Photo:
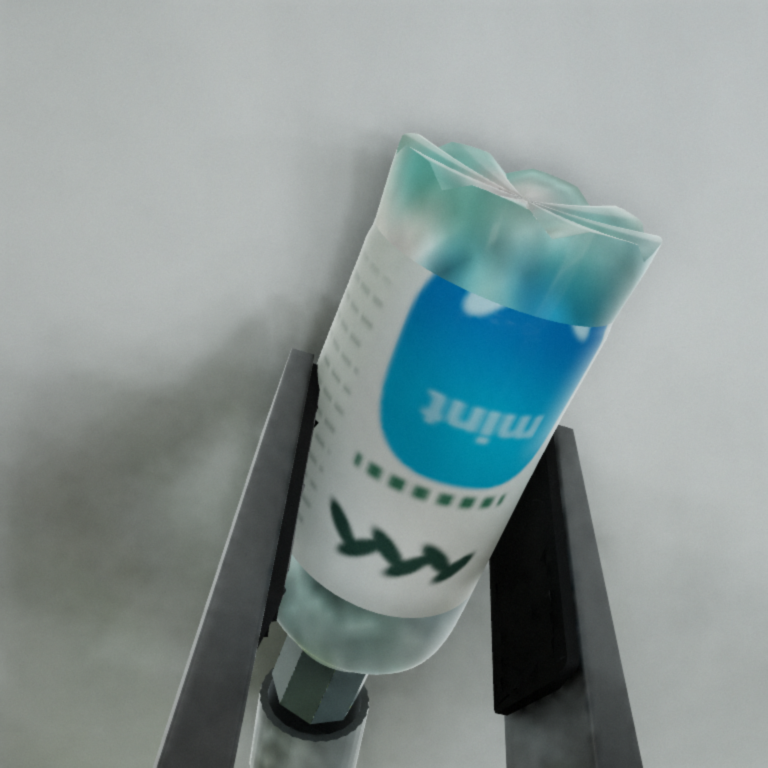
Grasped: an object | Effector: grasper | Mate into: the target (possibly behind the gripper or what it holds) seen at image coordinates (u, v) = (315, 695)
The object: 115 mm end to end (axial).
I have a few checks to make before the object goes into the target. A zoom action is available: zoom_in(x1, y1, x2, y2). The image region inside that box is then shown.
zoom_in(140, 340, 550, 750)
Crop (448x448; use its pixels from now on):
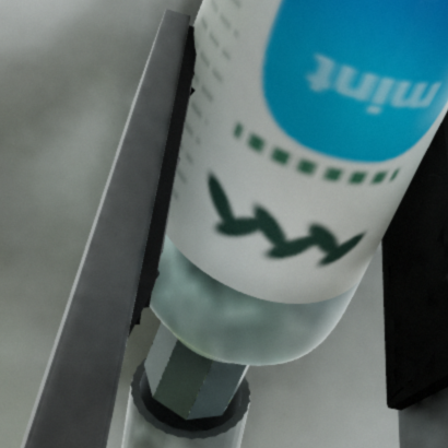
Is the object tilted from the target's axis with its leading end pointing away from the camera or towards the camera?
Away
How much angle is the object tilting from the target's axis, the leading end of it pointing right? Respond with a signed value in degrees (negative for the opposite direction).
-9.3
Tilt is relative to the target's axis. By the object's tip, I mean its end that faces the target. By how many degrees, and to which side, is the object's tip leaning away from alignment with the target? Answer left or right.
9.3 degrees, left
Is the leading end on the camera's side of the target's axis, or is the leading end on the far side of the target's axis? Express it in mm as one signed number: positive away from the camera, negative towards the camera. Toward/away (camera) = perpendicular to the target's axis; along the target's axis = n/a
-1.9
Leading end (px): (191, 376)
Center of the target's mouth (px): (191, 388)
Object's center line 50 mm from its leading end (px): (273, 188)
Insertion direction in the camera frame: [-0.17, 0.91, 0.36]
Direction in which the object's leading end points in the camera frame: [-0.33, 0.84, 0.44]
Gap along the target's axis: 5.0 mm
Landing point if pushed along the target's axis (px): (187, 395)
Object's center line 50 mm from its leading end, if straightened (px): (230, 162)
